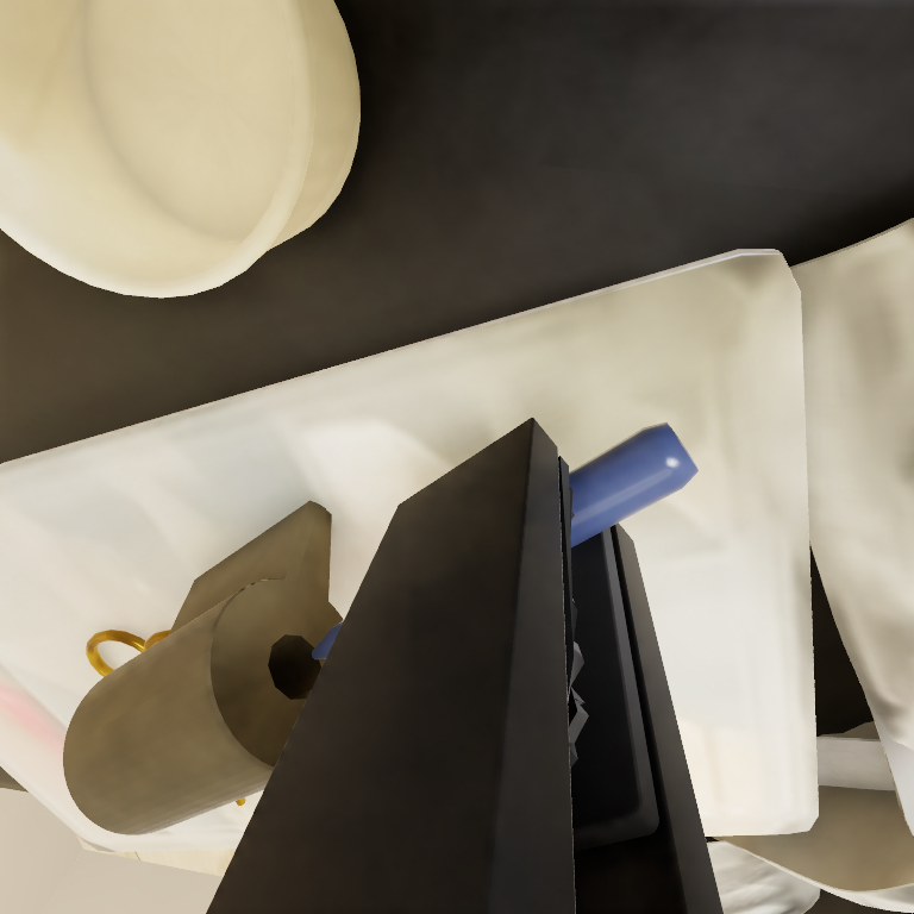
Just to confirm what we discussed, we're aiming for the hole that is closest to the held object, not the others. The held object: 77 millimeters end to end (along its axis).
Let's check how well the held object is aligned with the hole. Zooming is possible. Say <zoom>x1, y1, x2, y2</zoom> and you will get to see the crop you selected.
<zoom>220, 590, 350, 720</zoom>
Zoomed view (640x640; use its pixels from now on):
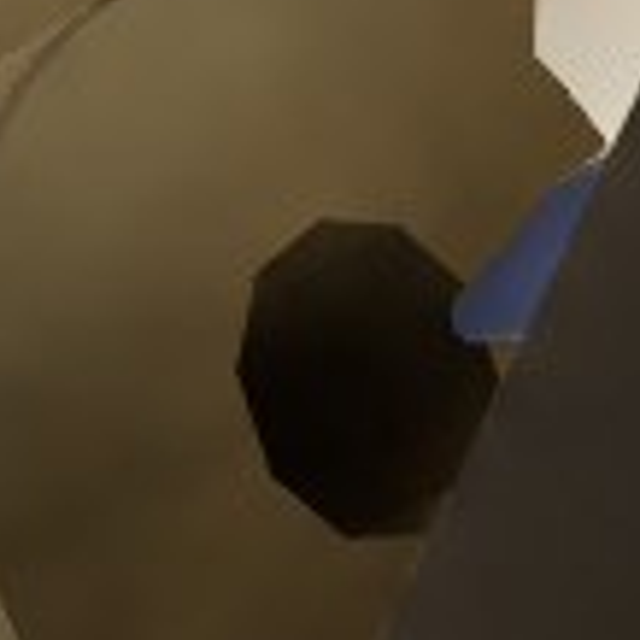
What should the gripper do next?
Move the held object 3.7 mm towards the camera. Then push it straight in.
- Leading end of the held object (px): [470, 318]
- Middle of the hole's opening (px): [373, 374]
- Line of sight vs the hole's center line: 43°
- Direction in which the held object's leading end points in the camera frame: [-0.76, 0.52, 0.39]
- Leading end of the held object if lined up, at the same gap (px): [407, 357]
